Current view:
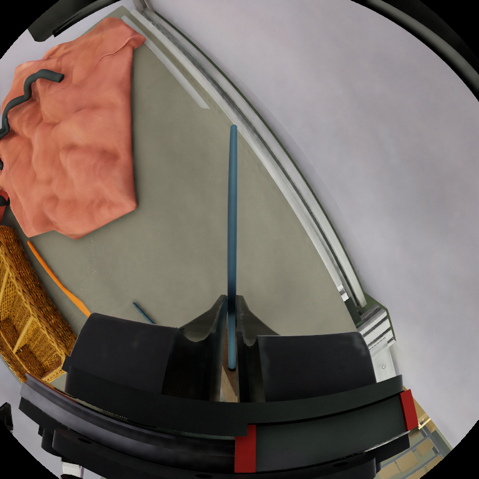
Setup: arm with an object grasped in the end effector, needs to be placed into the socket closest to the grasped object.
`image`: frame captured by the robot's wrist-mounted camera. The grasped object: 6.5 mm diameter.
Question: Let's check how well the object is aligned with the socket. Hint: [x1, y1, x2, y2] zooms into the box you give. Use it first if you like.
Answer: [160, 310, 260, 410]
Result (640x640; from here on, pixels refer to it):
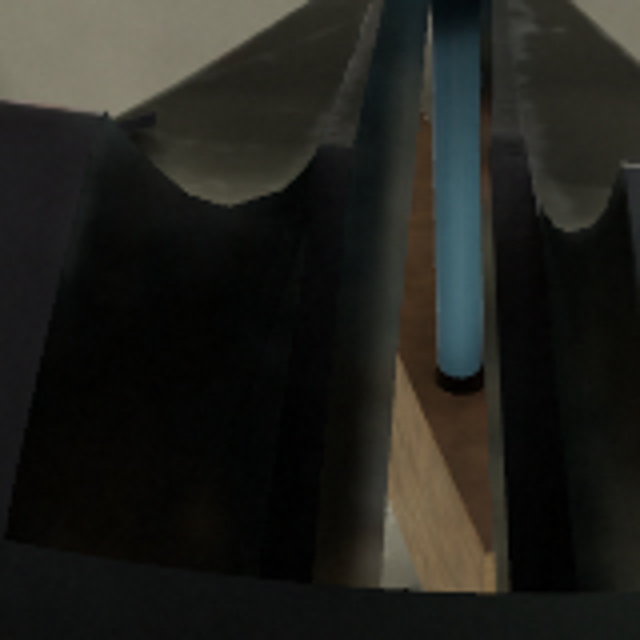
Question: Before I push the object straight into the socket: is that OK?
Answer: Not yet. Swing the object's rear end 11 degrees to the far side, pivoting on its leading end. Then guide it straight in.
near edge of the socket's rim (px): (460, 395)
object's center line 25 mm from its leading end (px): (459, 265)
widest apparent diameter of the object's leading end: 45 px
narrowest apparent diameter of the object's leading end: 34 px
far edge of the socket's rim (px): (461, 357)
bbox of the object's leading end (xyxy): [437, 346, 482, 381]
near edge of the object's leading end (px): (459, 381)
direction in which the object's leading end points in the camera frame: [-0.02, 0.94, 0.35]
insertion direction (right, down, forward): [-0.02, 0.99, 0.16]
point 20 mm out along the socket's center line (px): (461, 281)
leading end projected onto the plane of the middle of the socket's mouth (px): (459, 376)
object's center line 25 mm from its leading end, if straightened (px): (461, 241)
